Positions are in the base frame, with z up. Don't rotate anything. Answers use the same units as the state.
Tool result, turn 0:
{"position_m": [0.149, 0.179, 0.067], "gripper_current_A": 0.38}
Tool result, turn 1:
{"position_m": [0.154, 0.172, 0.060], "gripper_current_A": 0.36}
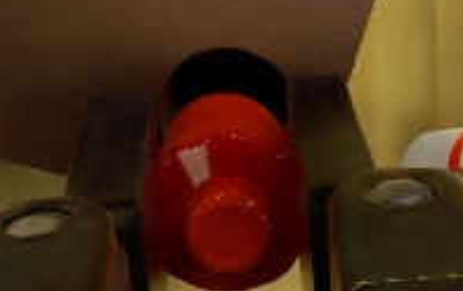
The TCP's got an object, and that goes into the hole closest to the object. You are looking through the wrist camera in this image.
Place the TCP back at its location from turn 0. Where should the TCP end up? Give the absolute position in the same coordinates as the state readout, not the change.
[0.149, 0.179, 0.067]

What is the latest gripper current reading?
0.36 A
